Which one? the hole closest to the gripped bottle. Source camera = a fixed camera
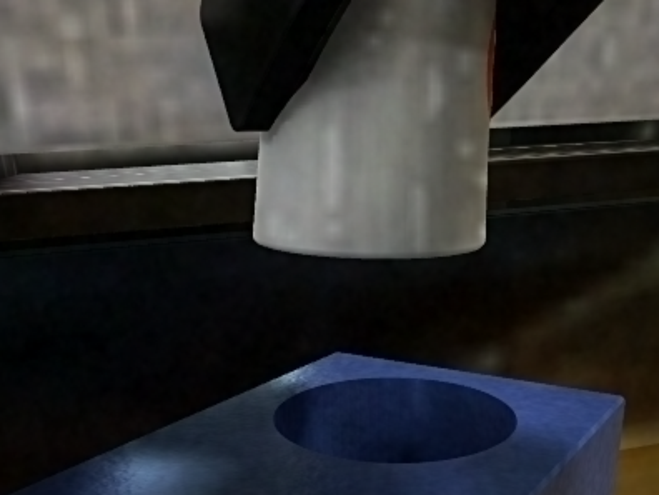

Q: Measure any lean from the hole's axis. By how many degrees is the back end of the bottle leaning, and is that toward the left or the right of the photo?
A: 3°, toward the right.

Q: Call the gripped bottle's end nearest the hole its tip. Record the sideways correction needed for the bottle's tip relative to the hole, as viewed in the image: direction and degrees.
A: Right, 3°

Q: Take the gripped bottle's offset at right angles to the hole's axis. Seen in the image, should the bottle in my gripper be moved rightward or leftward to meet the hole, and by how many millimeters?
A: Rightward, 4.0 mm

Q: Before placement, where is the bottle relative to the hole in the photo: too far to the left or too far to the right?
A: It's too far to the left.
